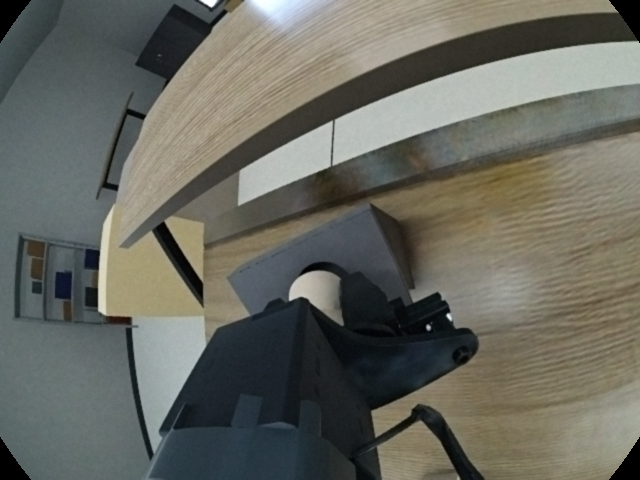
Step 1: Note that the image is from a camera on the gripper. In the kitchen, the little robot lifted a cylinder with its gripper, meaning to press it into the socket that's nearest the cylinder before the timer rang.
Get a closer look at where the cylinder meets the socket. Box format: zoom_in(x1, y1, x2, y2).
zoom_in(260, 230, 370, 340)
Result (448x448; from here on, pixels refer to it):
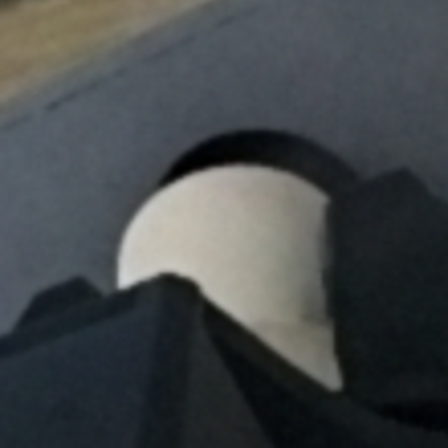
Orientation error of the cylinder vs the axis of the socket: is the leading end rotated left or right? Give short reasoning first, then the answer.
Leading end at [236, 262]
10 mm back along its center line: [240, 309]
If it were straight, that would be at [224, 301]
The difference has a component of 17.5 px right
At about 8.21 px/mm, that's 17.5 / 8.21 = 2.1 mm
Its back end leans asin(2.1 / 10) = 12° that way, so its leading end points left
So: left
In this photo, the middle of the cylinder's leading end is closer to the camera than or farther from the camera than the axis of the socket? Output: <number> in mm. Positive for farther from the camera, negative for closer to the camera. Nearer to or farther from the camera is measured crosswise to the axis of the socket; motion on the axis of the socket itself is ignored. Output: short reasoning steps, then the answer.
Leading end at [236, 262], socket at [262, 236]
Gap along the axis ≈ 11.6 mm
Pushed straight in, it lands at [248, 224]
Its miss has a component of 8.3 px closer to the camera
Scale that way ≈ 6.3 px/mm
Offset = 8.3 / 6.3 = 1.3 mm
So: -1.3
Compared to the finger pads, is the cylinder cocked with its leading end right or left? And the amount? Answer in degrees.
0°
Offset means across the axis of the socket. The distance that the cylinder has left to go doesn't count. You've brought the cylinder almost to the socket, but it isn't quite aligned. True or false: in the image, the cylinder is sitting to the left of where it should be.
True
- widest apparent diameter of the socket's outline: 232 px
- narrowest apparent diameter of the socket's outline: 203 px
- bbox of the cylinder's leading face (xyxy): [120, 163, 352, 350]
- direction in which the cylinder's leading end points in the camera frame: [-0.05, -0.39, 0.92]
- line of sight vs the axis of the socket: 28°
